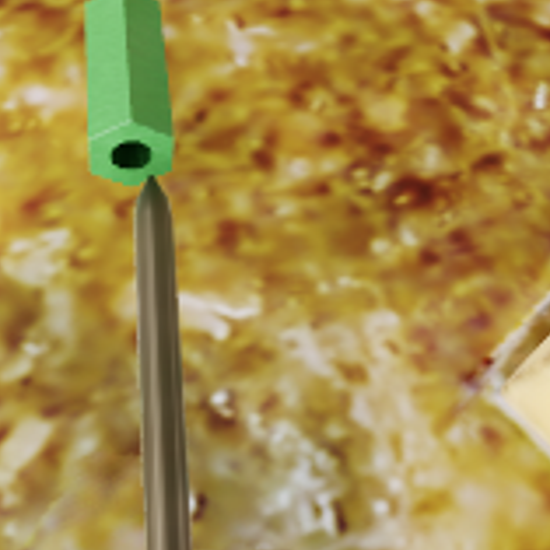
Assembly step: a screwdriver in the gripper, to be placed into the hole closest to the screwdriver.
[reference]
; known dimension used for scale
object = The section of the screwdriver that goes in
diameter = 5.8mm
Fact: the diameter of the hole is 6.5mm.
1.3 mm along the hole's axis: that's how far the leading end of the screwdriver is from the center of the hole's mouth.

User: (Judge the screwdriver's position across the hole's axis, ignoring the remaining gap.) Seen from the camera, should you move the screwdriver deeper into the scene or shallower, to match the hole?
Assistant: Shallower
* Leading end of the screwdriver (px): x=151, y=177
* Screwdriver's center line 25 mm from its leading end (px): x=156, y=280
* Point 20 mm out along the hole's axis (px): x=136, y=235
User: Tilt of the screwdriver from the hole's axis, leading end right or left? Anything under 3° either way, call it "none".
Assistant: none
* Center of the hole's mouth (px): x=131, y=155
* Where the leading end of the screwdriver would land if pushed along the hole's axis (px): x=150, y=172
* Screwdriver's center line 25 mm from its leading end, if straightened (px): x=159, y=281
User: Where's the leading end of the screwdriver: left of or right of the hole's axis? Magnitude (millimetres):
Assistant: 3 mm right
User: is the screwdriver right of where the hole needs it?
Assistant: yes
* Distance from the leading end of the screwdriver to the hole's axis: 5 mm
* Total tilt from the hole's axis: 1.0°
